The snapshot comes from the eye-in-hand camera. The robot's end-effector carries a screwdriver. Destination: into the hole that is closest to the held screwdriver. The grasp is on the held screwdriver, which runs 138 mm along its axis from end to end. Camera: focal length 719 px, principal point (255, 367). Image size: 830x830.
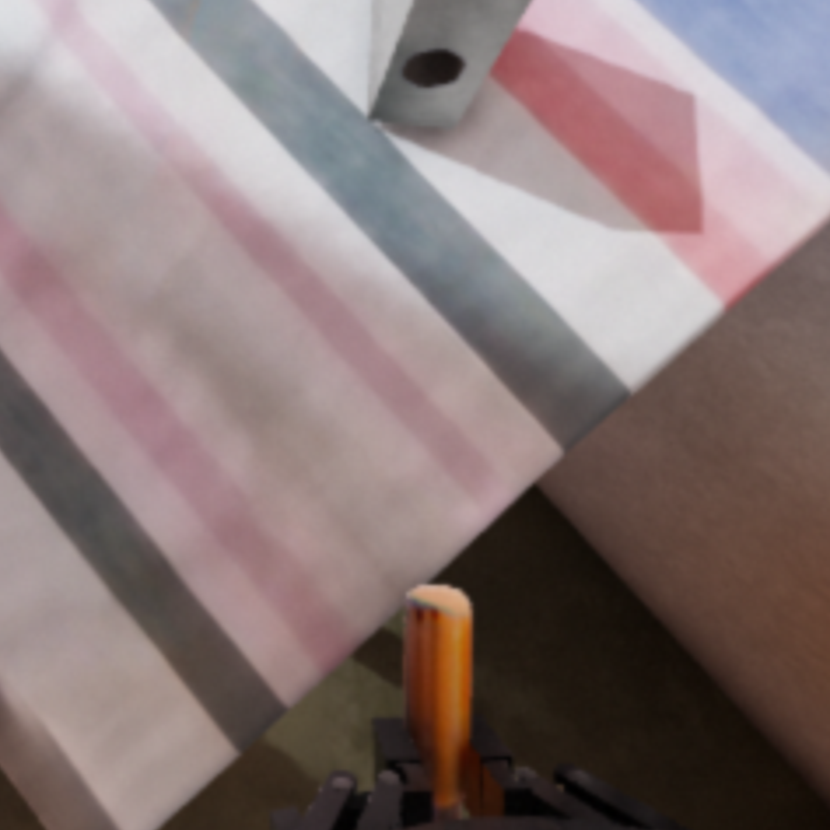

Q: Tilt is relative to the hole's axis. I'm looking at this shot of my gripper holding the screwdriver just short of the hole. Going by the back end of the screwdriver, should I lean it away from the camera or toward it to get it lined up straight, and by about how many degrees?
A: Toward the camera, 15°
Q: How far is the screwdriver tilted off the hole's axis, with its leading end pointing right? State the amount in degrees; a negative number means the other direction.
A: -1
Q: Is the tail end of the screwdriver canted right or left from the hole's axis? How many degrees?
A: 1° right
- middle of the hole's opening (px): (433, 69)
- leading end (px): (437, 589)
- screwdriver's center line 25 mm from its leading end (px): (437, 694)
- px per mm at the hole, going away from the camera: 2.3
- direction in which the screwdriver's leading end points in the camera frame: [-0.01, -1.00, -0.04]
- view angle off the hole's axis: 55°
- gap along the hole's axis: 135.4 mm
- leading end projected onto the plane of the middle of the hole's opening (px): (446, 72)
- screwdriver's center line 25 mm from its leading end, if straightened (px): (435, 704)
